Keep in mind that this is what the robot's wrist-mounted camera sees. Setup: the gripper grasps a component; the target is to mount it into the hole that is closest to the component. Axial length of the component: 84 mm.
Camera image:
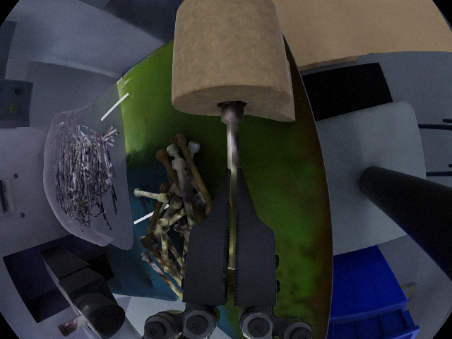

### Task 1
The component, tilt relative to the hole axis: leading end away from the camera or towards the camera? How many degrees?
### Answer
Away, 1 degree

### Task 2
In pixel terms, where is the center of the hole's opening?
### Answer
(231, 104)

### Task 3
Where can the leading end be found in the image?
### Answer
(231, 105)

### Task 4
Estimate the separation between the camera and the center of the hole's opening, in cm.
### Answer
8.9 cm

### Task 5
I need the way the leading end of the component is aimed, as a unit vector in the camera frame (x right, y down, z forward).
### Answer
[-0.02, -1.00, -0.09]

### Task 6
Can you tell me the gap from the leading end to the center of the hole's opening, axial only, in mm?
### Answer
0.4 mm

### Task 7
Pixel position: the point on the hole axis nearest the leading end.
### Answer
(231, 105)

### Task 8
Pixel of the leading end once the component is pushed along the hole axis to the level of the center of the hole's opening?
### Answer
(231, 104)

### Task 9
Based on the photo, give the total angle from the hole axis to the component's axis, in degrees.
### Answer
1 degree
